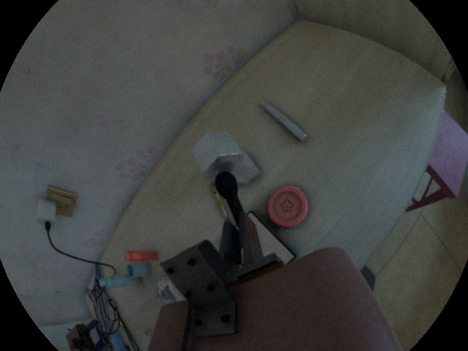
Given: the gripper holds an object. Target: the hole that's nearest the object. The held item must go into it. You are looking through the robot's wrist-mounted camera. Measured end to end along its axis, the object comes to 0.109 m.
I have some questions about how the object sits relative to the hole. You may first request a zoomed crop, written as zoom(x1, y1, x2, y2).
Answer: zoom(180, 120, 280, 220)
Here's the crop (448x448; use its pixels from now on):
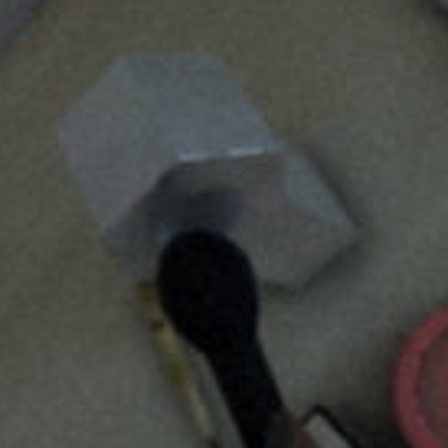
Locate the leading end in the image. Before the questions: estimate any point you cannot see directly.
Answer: [186, 237]
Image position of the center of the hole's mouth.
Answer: [201, 220]
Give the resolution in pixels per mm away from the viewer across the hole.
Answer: 1.8
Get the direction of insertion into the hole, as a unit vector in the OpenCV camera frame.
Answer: [-0.44, -0.77, 0.47]
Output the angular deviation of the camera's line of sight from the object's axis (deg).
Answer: 56 degrees
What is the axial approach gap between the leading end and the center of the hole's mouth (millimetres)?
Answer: 2.7 mm
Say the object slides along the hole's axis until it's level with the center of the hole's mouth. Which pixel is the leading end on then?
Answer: [182, 230]
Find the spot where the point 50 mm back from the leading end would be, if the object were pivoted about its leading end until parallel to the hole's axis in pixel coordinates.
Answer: [266, 387]
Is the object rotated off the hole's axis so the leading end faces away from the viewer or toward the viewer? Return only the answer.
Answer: Away
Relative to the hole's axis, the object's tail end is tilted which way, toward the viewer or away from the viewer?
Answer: Toward
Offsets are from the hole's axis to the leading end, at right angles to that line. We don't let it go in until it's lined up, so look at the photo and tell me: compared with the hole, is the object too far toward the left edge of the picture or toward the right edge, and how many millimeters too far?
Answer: Toward the left edge, 6.2 mm
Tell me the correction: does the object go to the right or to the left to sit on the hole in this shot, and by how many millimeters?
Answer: To the right, 6.2 millimeters
